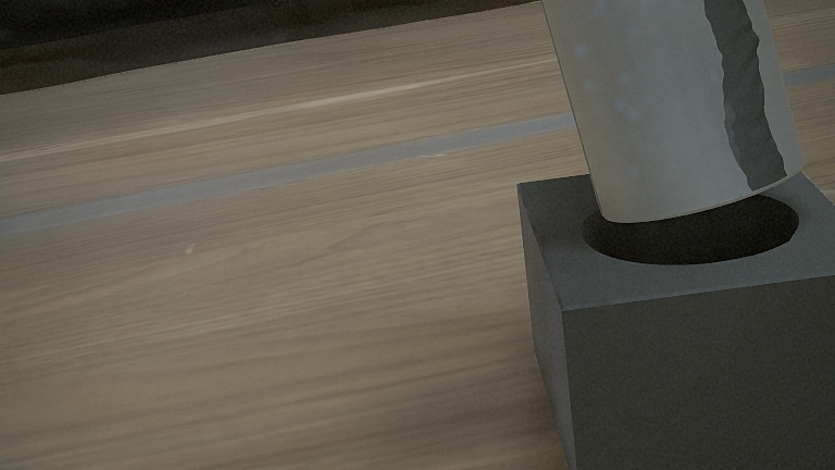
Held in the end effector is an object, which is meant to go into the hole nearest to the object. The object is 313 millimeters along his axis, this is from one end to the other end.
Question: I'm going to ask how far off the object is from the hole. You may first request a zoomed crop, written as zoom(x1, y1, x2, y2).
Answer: zoom(375, 0, 835, 460)
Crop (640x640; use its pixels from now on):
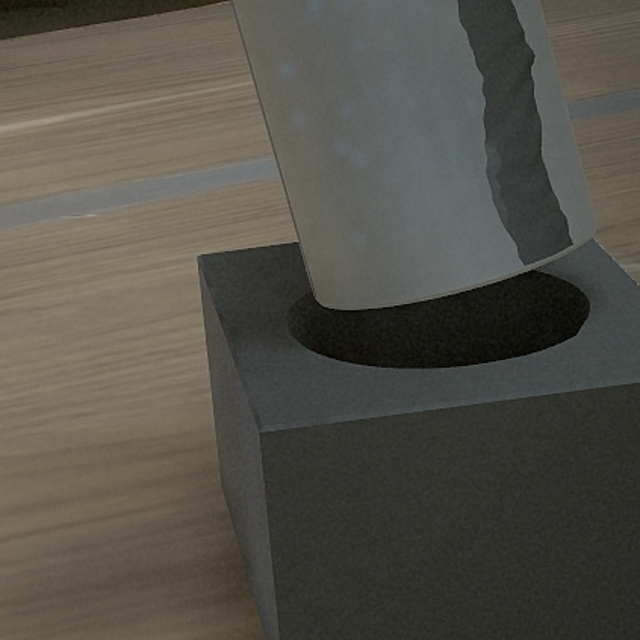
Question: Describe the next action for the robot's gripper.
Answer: Swing the object's back end 11 deg right and 8 deg toward the camera, pivoting on its lower end. Shift the object 3.1 mm left. Then push it straight in.
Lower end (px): x=453, y=266
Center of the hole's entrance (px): x=436, y=312
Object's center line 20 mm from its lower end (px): x=420, y=145
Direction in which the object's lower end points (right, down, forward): [0.29, 0.94, 0.17]
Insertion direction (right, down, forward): [0.12, 0.93, 0.34]
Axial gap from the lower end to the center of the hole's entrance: 7.3 mm
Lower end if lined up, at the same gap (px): x=433, y=269
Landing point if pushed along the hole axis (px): x=456, y=309
